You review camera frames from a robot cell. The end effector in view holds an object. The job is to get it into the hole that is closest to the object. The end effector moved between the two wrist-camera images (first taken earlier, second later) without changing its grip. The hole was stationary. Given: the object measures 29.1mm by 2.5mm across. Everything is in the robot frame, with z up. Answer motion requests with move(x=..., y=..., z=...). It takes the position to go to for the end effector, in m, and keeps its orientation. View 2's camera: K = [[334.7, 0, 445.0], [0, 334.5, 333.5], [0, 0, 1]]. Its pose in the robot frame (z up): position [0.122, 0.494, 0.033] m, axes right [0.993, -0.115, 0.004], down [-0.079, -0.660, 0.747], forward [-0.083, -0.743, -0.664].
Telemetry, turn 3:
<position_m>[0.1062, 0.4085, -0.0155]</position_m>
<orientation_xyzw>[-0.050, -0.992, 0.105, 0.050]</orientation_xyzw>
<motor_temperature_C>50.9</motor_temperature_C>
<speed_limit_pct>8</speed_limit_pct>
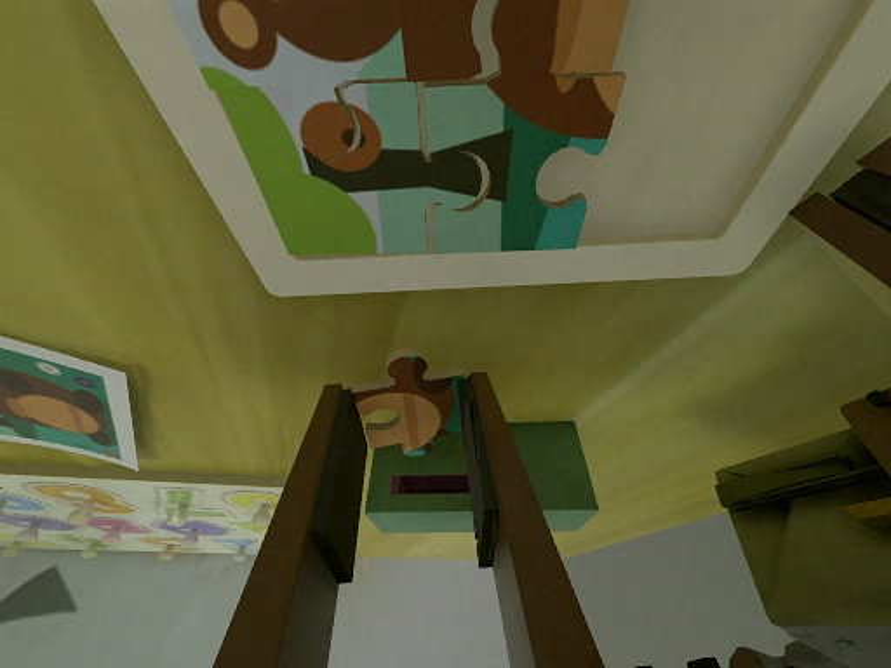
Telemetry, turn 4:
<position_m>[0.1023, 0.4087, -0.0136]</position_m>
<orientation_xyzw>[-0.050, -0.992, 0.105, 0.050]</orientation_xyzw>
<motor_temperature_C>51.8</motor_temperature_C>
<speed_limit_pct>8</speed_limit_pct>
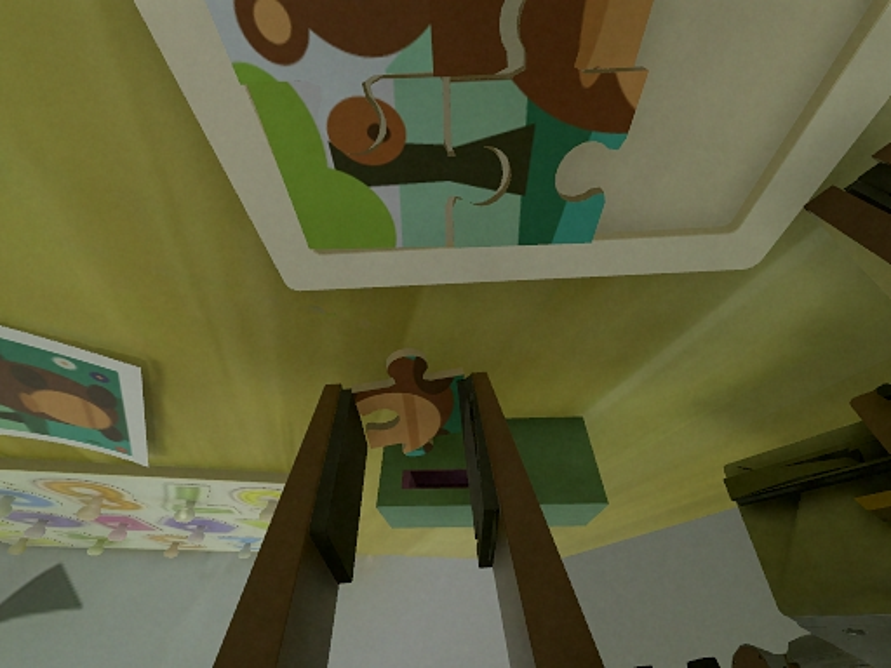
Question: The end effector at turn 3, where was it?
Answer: [0.1062, 0.4085, -0.0155]
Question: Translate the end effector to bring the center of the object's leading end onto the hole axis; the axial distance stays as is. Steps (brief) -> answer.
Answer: Now at [0.1023, 0.4087, -0.0136]
Move by [0.0111, -0.0007, 0.0034]
x: 0.1023 + 0.0111 = 0.1134
y: 0.4087 - 0.0007 = 0.4080
z: -0.0136 + 0.0034 = -0.0102
Answer: move(x=0.1134, y=0.4080, z=-0.0102)
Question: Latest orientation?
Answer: [-0.050, -0.992, 0.105, 0.050]
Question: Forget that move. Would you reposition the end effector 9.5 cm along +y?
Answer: move(x=0.1023, y=0.5037, z=-0.0136)
